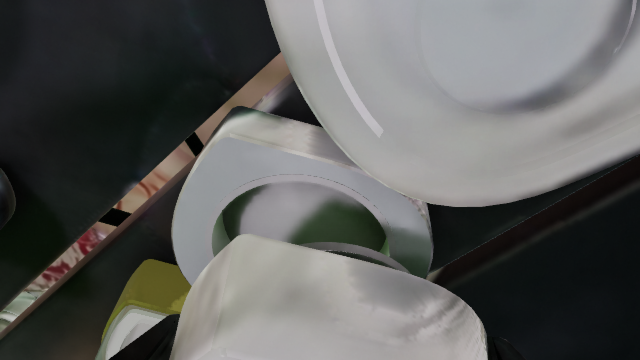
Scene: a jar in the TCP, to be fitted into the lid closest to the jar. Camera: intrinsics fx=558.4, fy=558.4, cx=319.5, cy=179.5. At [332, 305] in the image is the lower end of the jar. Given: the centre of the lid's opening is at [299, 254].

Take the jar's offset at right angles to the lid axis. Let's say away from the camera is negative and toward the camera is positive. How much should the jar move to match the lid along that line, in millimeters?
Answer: +0.9 mm
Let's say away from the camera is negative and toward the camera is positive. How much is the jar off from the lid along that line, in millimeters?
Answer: -0.9 mm
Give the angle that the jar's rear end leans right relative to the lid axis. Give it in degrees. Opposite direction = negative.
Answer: +0.5
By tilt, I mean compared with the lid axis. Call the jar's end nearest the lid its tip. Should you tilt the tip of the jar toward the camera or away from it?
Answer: away
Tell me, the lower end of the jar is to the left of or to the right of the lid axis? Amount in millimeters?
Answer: right, 7.9 mm
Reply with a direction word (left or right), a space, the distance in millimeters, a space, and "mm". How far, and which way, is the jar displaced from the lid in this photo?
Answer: right 7.9 mm
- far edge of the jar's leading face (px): [324, 356]
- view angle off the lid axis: 43.1 deg
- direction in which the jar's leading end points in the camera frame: [0.08, -0.63, 0.77]
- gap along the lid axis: 12.3 mm
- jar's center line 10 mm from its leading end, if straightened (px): [329, 347]
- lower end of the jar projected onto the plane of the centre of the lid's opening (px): [336, 262]
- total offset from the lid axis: 8.0 mm
